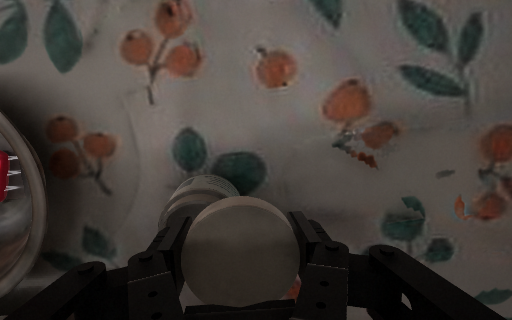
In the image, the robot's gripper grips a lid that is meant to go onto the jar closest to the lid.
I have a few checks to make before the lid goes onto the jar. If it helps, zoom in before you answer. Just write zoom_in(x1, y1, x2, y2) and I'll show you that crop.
zoom_in(130, 70, 380, 320)
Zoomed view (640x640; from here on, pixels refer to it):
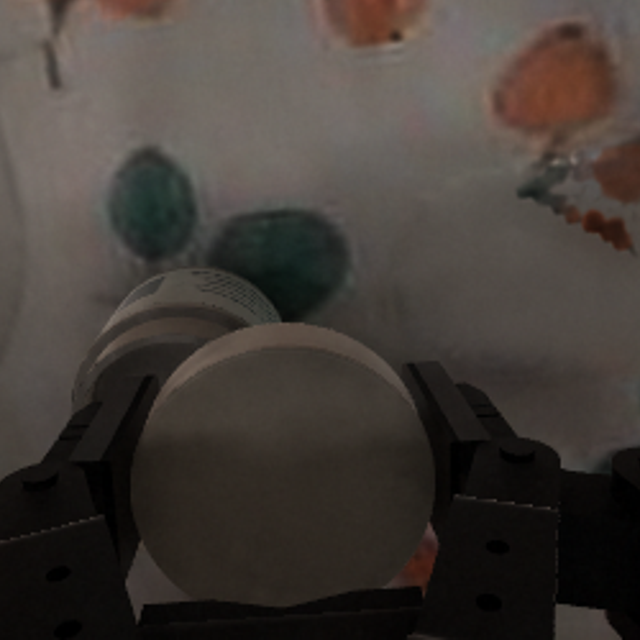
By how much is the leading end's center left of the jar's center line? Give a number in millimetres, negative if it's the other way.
-21.6
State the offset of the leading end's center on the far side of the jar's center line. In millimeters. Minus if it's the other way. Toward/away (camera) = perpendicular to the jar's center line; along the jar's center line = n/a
-7.9
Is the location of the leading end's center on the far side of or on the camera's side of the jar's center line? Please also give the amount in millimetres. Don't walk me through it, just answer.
Camera's side, 7.9 mm
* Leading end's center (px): [284, 456]
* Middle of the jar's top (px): [174, 432]
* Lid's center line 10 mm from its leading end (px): [284, 485]
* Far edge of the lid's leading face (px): [263, 580]
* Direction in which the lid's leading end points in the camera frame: [-0.05, -0.20, 0.98]
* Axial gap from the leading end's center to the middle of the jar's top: 19.5 mm
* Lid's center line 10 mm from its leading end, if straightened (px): [284, 485]
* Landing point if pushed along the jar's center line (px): [283, 410]
